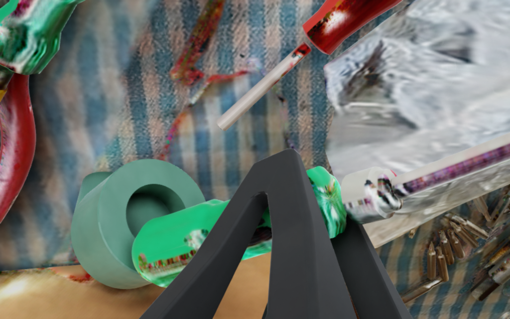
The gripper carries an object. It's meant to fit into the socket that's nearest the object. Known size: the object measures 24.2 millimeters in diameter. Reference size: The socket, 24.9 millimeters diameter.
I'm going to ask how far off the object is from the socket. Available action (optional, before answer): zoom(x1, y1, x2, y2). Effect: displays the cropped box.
zoom(70, 59, 330, 319)
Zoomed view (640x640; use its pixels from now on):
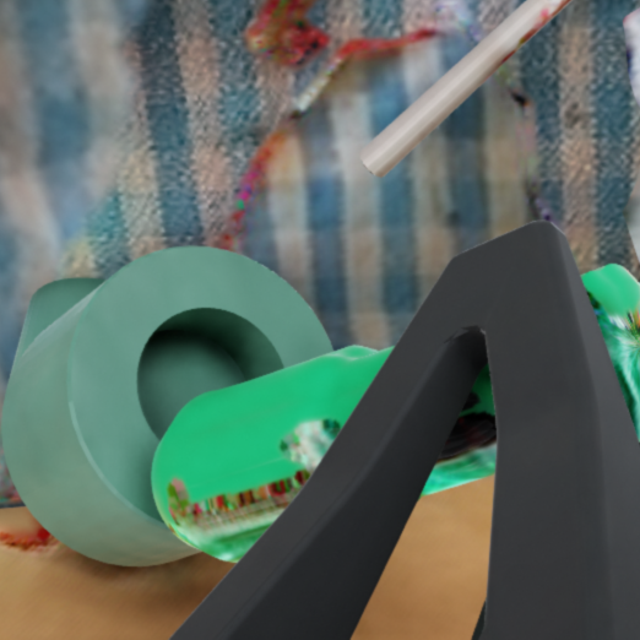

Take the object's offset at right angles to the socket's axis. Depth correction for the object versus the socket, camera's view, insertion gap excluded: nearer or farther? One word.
farther

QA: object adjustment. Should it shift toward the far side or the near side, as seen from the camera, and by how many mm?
Far side, 10.9 mm

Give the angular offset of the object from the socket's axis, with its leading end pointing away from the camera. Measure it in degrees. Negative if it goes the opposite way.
-12

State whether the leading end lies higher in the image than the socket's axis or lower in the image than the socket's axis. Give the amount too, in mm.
Lower, 12.3 mm

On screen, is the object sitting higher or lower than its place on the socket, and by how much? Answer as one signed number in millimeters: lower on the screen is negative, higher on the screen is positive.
-12.3 mm

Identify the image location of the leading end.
(201, 486)

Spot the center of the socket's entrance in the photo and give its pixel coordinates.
(215, 386)

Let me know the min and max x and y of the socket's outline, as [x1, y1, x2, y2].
[136, 307, 288, 469]

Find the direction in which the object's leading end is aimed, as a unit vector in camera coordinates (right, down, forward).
[-0.72, 0.31, 0.62]

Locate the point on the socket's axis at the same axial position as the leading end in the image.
(226, 381)

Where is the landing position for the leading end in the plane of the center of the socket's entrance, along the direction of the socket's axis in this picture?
(190, 491)
